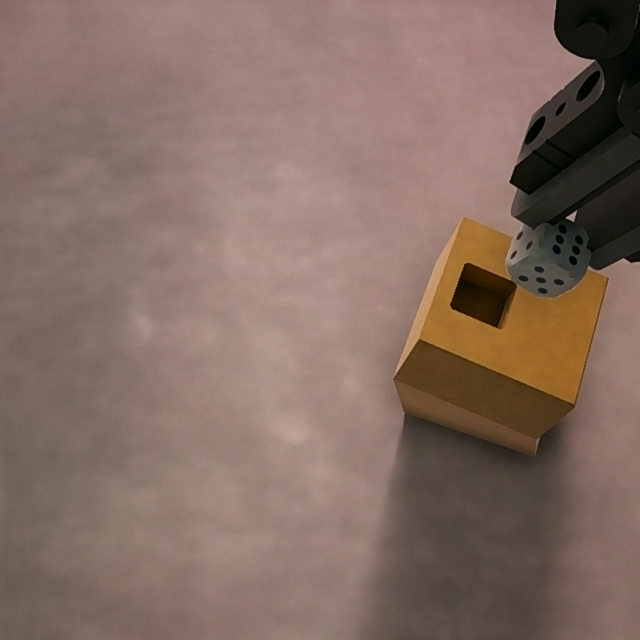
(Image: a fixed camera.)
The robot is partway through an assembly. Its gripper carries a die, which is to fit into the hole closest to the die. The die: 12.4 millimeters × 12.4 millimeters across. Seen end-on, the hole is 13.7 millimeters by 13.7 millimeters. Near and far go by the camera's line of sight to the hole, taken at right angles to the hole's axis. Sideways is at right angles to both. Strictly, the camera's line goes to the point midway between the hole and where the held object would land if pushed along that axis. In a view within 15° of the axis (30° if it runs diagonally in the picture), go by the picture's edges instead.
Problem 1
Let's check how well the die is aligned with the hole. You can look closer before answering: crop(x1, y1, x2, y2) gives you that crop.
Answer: crop(390, 210, 600, 420)
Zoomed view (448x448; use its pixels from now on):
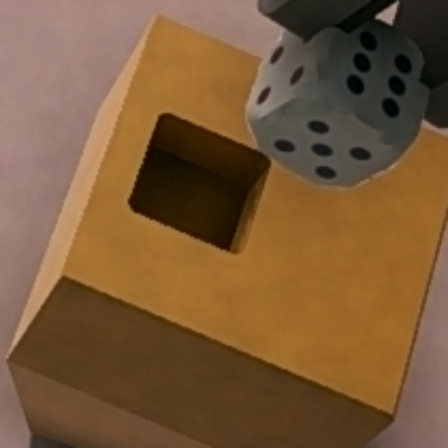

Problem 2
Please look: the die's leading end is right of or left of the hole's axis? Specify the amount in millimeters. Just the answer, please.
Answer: 4.2 mm right

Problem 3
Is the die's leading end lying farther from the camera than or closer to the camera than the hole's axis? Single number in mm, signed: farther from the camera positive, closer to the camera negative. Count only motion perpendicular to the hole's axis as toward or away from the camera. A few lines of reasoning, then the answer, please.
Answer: Leading end at (298, 121), hole at (200, 182)
Gap along the axis ≈ 24.9 mm
Pushed straight in, it lands at (213, 229)
Its miss has a component of 30.2 px closer to the camera
Scale that way ≈ 7.7 px/mm
Offset = 30.2 / 7.7 = 3.9 mm
Final answer: -3.9

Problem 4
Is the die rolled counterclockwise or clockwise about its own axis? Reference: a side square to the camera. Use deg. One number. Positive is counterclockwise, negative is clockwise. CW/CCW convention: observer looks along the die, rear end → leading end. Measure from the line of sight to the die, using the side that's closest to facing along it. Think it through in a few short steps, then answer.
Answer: Across its leading end, its midline runs from (248, 89) to (347, 152)
Square to the camera, that would run from (265, 67) to (330, 175)
So it's rolled about 34° counterclockwise
Final answer: +34

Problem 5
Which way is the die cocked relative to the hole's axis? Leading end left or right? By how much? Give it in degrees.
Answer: 15° left

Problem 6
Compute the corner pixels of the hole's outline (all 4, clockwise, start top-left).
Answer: (160, 109), (273, 157), (241, 257), (125, 208)

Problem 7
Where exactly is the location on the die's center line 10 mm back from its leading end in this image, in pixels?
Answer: (362, 83)

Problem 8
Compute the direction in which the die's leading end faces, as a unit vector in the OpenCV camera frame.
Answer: [-0.42, 0.31, 0.85]

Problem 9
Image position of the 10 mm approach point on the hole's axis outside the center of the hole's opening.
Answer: (231, 140)

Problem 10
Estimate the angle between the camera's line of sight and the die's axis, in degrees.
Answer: 43

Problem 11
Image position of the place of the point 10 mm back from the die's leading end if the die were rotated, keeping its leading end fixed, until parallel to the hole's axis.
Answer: (337, 70)

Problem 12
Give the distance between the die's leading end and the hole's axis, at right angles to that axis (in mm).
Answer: 5.8

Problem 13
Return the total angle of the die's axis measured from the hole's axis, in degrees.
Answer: 16
